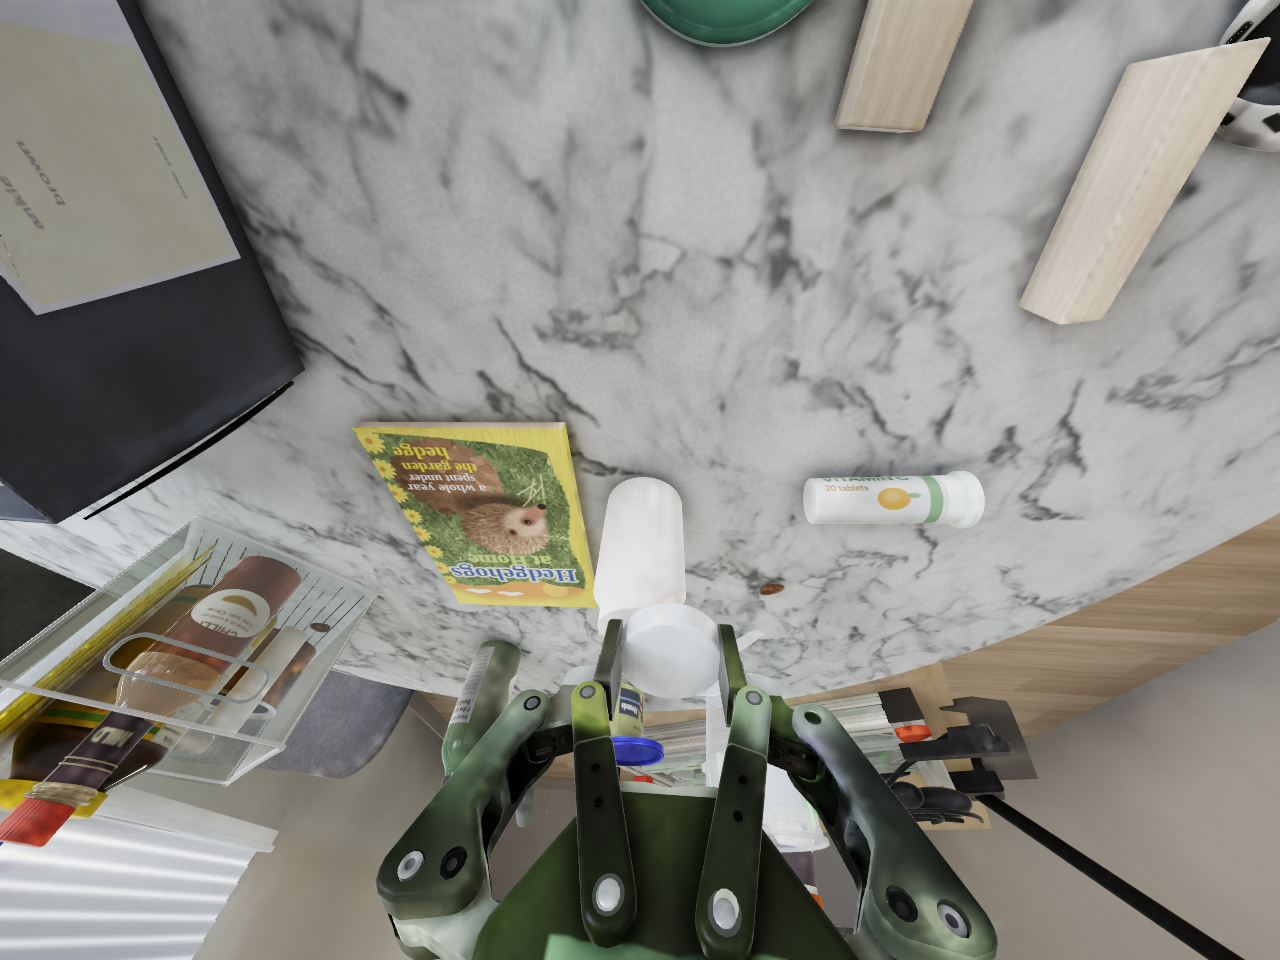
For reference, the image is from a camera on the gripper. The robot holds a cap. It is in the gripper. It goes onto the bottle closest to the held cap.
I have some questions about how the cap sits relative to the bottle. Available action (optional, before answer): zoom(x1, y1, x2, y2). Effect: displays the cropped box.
zoom(520, 490, 800, 770)
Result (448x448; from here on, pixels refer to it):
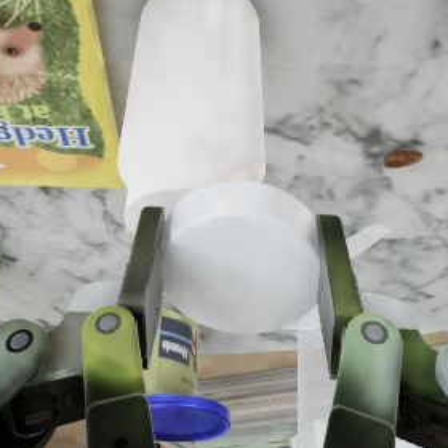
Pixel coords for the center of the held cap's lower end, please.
(241, 241)
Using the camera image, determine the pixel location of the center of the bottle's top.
(187, 223)
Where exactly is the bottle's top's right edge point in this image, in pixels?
(252, 226)
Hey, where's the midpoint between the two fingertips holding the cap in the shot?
(240, 230)
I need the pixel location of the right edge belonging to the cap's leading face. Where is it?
(320, 246)
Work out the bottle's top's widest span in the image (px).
128 px
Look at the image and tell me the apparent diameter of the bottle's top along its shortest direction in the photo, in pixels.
64 px
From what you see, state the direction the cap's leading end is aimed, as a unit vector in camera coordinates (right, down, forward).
[0.08, -0.41, 0.91]
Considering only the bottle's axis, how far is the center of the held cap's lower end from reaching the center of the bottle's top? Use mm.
9.5 mm
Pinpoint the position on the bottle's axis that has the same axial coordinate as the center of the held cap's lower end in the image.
(186, 252)
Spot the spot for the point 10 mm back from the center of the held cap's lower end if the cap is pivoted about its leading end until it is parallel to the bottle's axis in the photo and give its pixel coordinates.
(241, 275)
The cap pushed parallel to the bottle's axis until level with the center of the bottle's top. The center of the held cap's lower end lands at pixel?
(240, 211)
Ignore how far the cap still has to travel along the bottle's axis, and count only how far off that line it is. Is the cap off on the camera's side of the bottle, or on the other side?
the camera's side
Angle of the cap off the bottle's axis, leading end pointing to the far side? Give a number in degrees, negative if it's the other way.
+17
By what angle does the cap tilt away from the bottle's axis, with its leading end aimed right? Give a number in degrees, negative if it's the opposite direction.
+1
